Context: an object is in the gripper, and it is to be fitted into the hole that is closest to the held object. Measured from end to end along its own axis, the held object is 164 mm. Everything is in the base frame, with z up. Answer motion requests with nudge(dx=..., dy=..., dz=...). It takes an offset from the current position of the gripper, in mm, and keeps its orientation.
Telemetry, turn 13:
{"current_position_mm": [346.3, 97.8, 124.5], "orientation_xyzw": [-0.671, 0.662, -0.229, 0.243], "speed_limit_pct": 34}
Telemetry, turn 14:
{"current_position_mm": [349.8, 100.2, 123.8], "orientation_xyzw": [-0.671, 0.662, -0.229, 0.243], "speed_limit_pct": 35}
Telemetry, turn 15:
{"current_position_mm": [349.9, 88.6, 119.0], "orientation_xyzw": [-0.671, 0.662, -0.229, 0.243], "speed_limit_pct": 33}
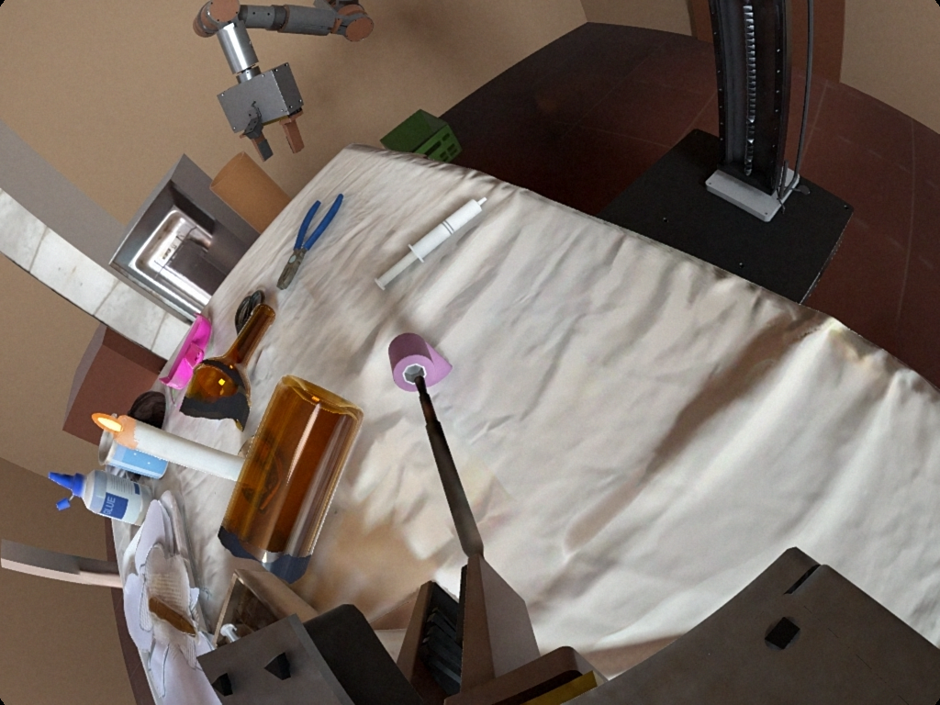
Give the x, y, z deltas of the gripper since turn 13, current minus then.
[3.6, -9.2, -5.5]
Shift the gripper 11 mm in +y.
nudge(dx=0.0, dy=11.0, dz=0.0)
